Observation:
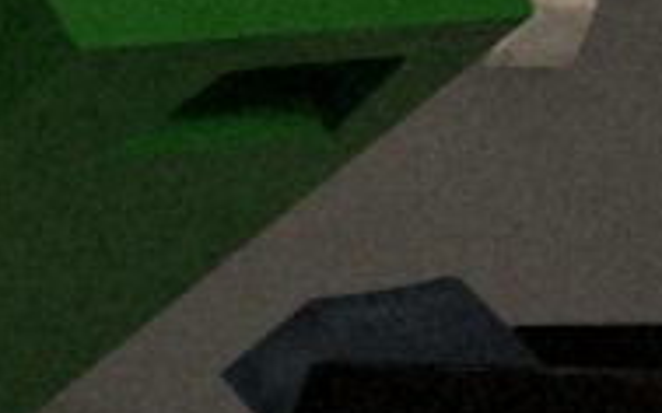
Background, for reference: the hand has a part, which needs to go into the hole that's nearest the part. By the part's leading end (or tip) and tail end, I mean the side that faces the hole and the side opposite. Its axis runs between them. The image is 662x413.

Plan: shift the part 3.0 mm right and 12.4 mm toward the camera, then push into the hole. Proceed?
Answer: Not yet. Tilt the part's tail end 10 deg left and 6 deg away from the camera, pivoting on its leading end. Then make that move, and guide it straight in.
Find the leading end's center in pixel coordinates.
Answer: (347, 316)
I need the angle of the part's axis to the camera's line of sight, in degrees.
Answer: 71 deg
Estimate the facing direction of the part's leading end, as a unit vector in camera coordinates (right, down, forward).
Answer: [-0.59, -0.71, 0.38]
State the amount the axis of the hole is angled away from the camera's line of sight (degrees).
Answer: 74 deg
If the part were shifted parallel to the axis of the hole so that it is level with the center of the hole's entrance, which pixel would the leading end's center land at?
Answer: (259, 160)
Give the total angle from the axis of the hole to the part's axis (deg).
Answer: 12 deg
